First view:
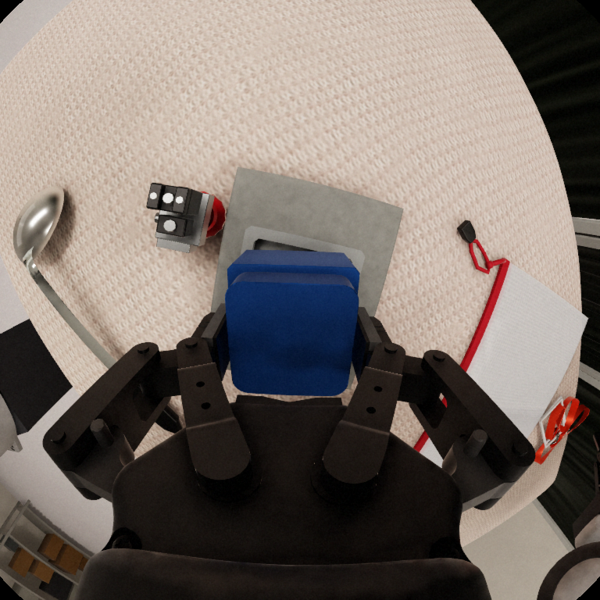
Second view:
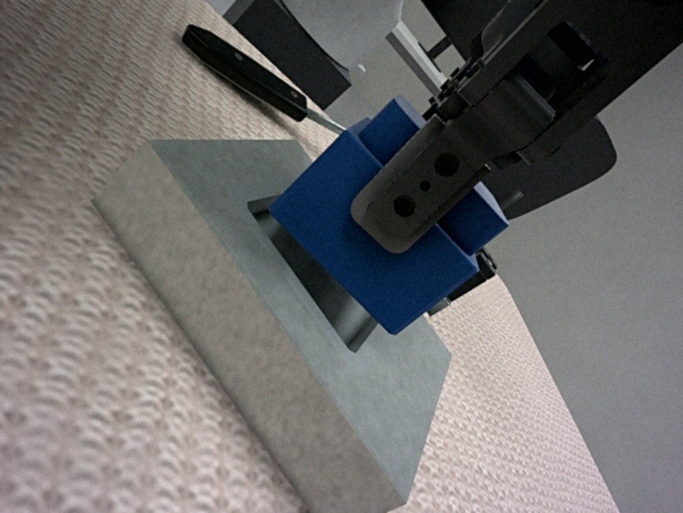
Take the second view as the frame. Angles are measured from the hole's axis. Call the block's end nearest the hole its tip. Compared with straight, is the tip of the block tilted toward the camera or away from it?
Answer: The tip is tilted 3° toward the camera.
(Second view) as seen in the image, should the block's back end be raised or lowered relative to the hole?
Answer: it should be lowered.
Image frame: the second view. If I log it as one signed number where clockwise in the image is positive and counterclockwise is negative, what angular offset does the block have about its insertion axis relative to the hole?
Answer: -11°
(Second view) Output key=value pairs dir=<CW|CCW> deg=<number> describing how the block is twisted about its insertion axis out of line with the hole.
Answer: dir=CCW deg=11
